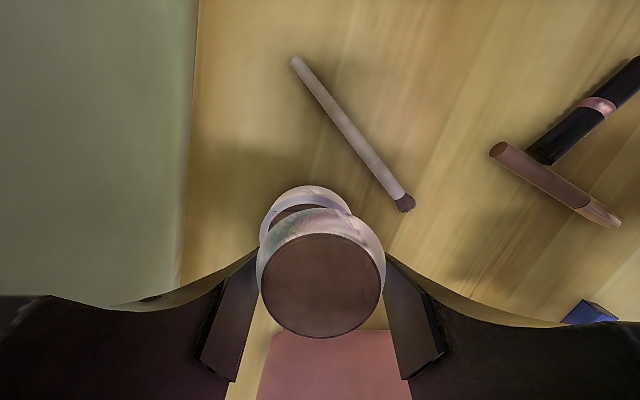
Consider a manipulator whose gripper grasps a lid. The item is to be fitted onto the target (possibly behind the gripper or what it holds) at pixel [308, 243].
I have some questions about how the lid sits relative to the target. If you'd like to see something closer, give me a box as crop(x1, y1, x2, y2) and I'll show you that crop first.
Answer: crop(220, 150, 460, 390)
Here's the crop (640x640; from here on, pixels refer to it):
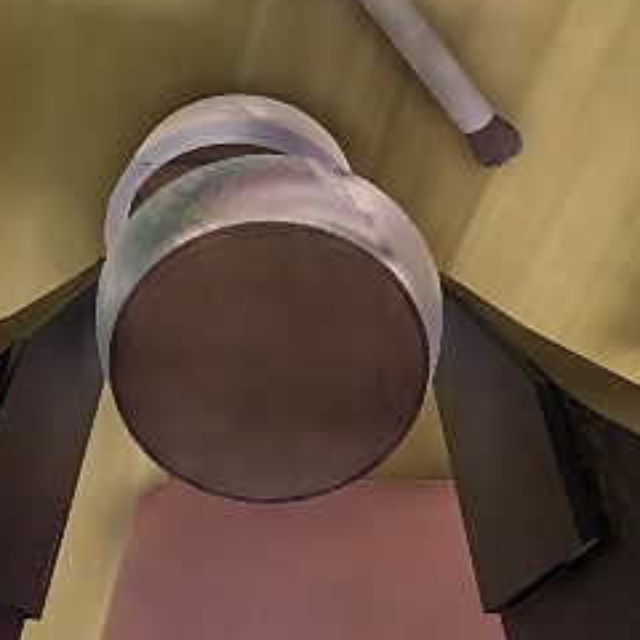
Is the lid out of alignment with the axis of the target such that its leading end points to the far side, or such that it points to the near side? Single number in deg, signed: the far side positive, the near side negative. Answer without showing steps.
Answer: 7
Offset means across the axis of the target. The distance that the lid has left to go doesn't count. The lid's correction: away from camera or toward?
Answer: Away from the camera.
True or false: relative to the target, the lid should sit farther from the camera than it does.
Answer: True
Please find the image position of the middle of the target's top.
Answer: (236, 249)
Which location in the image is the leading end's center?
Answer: (268, 320)
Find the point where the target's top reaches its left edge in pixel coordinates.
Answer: (114, 241)
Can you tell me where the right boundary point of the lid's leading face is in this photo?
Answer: (440, 331)
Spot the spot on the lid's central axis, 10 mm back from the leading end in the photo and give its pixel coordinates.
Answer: (268, 348)
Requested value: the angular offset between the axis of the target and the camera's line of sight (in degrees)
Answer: 32
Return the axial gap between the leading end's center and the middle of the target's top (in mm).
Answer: 37.3
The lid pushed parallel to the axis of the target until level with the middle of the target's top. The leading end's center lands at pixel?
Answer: (270, 233)
